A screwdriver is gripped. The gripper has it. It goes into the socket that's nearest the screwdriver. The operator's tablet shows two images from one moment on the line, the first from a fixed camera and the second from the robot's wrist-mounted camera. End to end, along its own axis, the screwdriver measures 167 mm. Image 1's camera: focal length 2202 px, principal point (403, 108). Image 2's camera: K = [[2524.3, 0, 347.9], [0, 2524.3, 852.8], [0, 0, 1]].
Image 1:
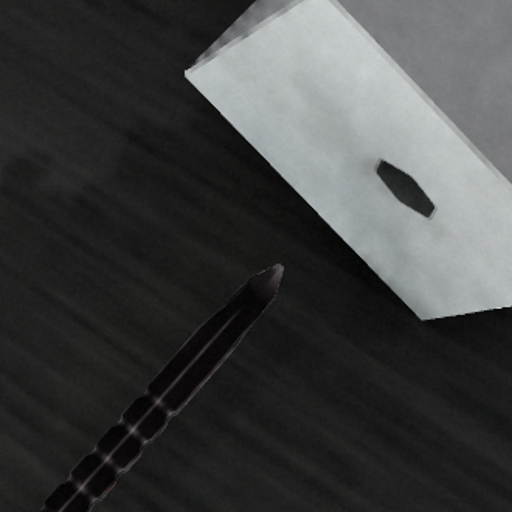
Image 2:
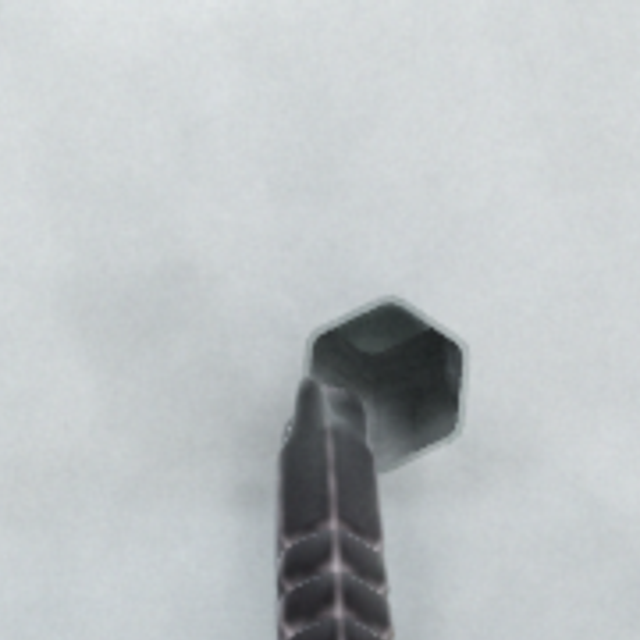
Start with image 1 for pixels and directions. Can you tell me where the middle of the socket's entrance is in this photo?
(405, 188)
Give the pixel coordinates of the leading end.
(281, 265)
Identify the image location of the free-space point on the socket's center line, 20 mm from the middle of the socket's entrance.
(314, 286)
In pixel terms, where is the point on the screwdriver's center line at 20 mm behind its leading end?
(185, 373)
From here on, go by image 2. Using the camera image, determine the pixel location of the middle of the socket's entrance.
(385, 385)
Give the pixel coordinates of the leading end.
(320, 391)
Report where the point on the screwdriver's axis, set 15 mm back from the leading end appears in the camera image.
(326, 490)
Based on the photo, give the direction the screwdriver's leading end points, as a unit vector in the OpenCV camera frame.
[-0.03, -0.52, 0.86]
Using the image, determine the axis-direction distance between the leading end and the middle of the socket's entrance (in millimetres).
23
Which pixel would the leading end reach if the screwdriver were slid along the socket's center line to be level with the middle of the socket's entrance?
(320, 292)
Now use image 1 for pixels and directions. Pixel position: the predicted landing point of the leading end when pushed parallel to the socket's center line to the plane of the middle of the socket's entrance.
(386, 153)
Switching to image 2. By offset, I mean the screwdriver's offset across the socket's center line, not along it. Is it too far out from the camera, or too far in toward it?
Too far in toward the camera, 7 mm.
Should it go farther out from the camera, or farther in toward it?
Farther out from the camera, 7 mm.
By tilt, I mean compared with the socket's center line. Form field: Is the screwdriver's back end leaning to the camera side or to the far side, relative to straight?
The back end leans 4° to the far side.
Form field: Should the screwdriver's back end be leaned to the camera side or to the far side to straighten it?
The back end should be leaned 4° to the camera side.
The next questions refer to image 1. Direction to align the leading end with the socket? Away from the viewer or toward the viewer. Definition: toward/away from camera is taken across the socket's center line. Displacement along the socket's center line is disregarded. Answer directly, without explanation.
Away
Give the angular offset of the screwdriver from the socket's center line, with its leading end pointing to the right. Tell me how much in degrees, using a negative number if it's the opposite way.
-2
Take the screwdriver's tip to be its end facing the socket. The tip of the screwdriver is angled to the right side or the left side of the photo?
It is angled to the left side.
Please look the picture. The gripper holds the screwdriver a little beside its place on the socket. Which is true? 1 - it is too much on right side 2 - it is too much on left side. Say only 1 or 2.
2
